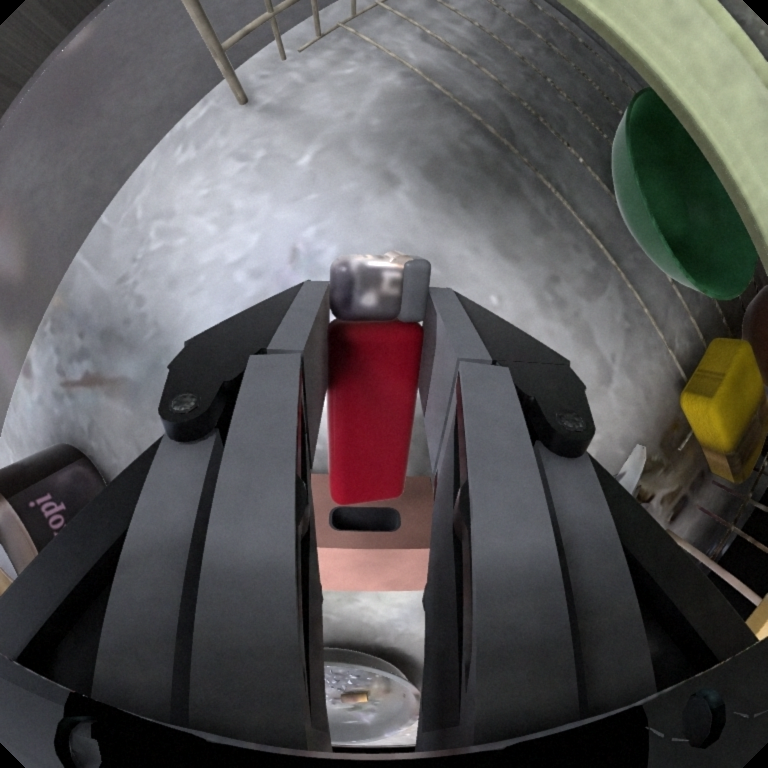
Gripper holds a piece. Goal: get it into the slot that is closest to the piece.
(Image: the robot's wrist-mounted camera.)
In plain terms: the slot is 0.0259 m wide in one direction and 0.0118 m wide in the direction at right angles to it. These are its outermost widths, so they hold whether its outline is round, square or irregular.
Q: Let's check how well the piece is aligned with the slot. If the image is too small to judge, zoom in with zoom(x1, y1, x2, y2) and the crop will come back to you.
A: zoom(160, 160, 600, 600)
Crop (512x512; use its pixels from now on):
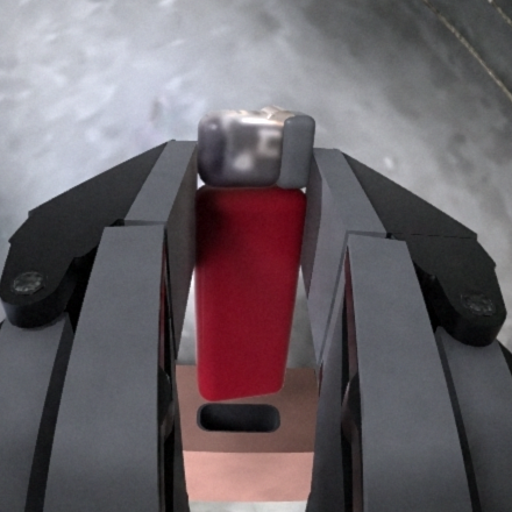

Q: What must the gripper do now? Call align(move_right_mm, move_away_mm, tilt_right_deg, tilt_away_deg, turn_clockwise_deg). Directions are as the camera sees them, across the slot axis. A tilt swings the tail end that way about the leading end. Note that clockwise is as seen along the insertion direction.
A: align(-0.1, 6.4, -1, -1, 12)

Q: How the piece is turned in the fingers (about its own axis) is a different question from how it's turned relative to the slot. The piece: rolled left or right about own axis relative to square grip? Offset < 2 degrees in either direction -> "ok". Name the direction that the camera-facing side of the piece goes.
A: right

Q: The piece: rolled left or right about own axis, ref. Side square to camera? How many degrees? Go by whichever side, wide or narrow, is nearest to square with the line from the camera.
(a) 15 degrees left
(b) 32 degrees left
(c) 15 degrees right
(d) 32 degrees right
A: c
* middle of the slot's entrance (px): (238, 417)
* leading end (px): (240, 390)
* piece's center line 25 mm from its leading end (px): (244, 323)
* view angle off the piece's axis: 43 degrees
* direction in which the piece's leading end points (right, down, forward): [-0.07, 0.87, 0.48]
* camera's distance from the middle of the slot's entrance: 14.5 cm
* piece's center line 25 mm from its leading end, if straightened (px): (243, 324)
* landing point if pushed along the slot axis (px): (238, 432)
